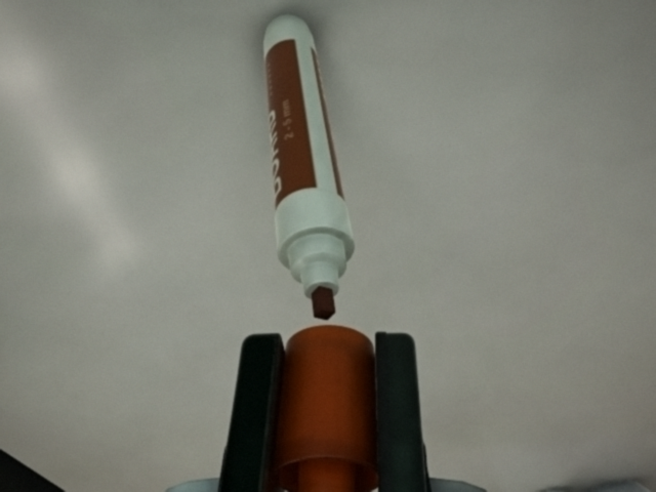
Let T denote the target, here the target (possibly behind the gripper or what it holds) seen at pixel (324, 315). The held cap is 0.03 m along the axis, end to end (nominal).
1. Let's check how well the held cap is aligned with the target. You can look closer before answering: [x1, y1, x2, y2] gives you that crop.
[200, 262, 430, 492]
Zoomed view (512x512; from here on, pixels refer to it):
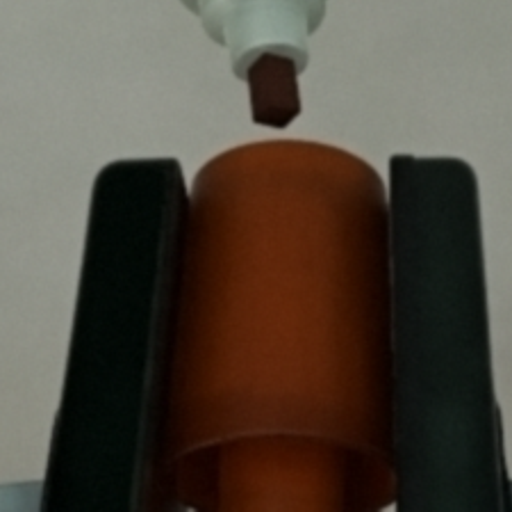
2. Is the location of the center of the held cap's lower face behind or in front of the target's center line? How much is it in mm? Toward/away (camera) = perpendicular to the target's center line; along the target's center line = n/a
behind, 2 mm
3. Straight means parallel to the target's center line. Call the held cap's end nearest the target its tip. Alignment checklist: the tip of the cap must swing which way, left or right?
left
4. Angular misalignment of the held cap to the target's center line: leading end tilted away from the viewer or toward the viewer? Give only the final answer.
away
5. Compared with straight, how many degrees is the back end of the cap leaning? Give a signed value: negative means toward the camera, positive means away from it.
-4°
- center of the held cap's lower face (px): (288, 194)
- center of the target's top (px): (277, 118)
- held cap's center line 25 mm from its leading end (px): (282, 474)
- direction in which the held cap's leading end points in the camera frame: [0.02, -0.73, 0.68]
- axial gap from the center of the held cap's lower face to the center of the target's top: 7 mm
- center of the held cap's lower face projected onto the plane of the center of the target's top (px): (279, 128)
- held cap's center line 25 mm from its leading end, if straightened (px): (326, 478)
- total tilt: 9°
